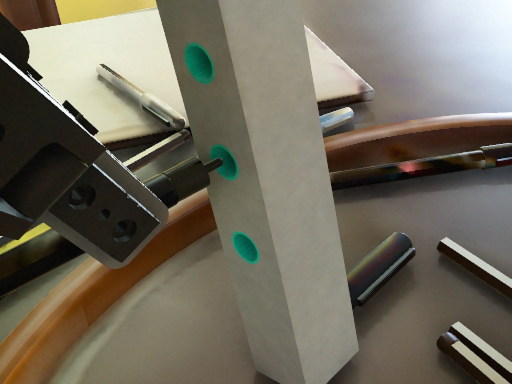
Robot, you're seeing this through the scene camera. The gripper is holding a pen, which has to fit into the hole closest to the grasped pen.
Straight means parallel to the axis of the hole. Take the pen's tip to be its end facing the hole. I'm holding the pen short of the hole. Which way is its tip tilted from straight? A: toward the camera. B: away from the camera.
A
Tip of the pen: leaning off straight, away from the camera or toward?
Toward
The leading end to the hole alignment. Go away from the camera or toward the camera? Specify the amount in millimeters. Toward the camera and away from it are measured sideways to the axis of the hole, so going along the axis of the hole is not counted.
2.7 mm away
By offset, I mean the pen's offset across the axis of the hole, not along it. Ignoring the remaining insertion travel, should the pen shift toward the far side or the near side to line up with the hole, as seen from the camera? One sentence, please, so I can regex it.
It should shift toward the far side.
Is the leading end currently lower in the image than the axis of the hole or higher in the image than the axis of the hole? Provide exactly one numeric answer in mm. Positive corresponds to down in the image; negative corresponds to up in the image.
-0.8
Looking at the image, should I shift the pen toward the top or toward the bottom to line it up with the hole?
Shift it toward the bottom of the image.
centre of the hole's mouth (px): (224, 162)
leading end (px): (222, 160)
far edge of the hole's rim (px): (216, 167)
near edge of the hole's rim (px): (232, 157)
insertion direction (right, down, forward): [0.68, -0.47, 0.56]
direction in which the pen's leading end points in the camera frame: [0.81, -0.45, 0.37]
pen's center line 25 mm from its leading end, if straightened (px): (156, 201)
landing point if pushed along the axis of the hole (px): (227, 157)
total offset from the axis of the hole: 2.9 mm
